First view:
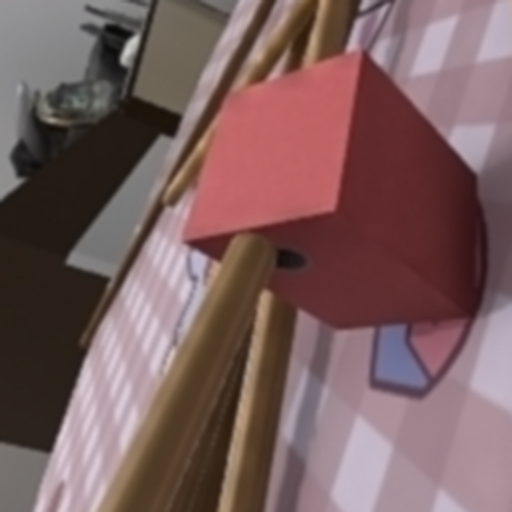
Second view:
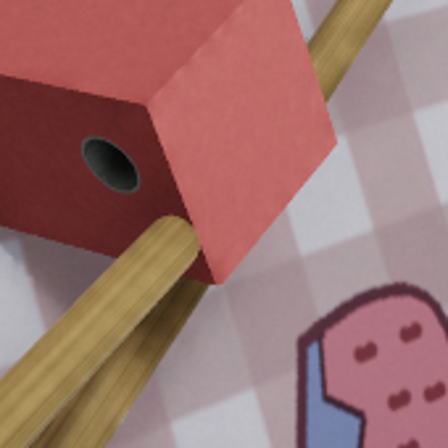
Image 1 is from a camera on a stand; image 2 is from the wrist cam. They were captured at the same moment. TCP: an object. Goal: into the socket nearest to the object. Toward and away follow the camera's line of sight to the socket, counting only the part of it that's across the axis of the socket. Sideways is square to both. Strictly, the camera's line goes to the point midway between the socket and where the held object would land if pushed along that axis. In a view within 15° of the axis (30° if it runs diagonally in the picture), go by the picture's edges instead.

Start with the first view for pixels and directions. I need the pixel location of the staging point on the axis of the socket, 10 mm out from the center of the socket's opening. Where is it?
(264, 342)

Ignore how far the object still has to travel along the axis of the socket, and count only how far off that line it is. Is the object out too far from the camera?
No

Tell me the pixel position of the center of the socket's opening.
(282, 258)

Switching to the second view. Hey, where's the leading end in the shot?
(181, 233)

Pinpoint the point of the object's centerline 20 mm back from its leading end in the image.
(60, 362)

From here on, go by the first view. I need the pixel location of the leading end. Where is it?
(258, 240)

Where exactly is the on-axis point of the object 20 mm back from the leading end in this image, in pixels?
(166, 437)

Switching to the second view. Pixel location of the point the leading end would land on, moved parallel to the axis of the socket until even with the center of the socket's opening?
(195, 217)

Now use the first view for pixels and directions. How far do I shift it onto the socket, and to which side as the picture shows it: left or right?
3 mm to the right

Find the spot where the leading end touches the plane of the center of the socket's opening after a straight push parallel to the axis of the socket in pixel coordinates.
(263, 221)

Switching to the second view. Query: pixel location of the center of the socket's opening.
(110, 164)

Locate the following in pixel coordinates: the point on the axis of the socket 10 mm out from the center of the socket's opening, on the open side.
(46, 233)
